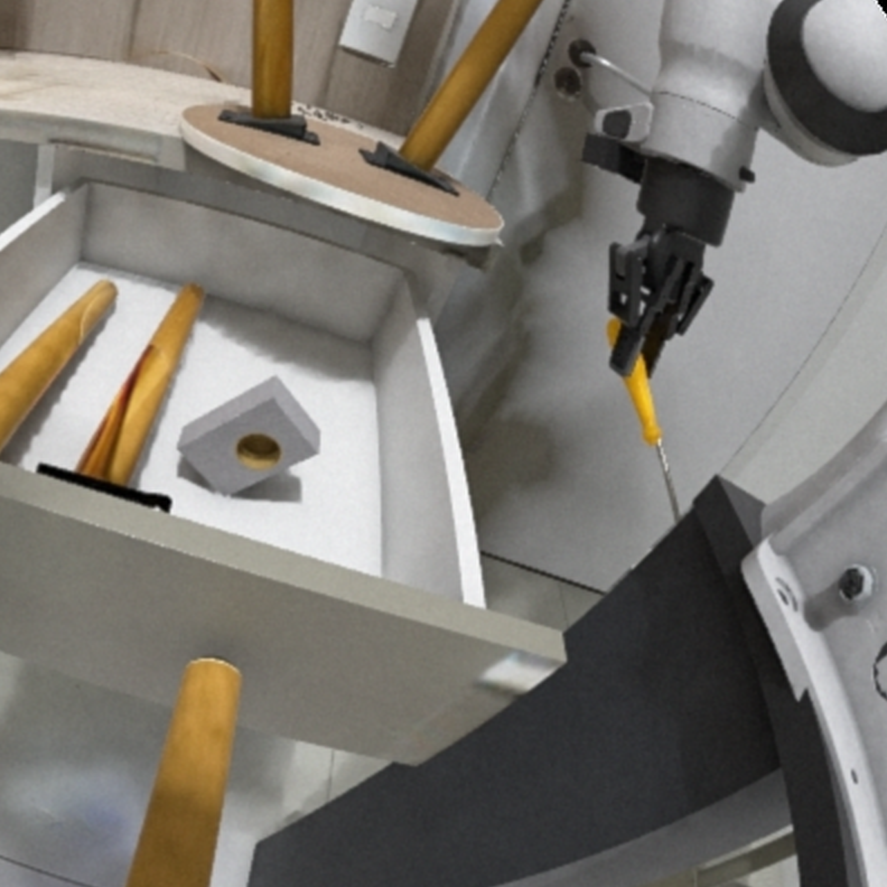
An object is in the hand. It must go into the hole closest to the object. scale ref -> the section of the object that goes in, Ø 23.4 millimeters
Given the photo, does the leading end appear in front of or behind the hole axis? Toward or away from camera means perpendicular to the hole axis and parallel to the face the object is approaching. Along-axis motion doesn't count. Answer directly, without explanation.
in front
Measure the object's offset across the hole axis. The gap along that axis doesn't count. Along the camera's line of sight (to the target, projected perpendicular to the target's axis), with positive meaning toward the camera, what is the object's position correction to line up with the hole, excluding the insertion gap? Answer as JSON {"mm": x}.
{"mm": -13}
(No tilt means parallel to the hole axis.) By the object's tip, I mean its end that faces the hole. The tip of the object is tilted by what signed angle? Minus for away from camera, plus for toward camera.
-6°
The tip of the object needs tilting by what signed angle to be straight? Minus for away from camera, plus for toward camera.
+6°
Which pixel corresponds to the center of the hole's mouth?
(258, 451)
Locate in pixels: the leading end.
(214, 664)
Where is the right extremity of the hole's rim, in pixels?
(280, 455)
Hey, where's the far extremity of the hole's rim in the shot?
(255, 467)
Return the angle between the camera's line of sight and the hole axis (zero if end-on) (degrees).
40
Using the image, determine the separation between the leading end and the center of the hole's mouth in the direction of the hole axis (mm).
149
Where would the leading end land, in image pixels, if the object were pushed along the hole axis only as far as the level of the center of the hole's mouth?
(260, 434)
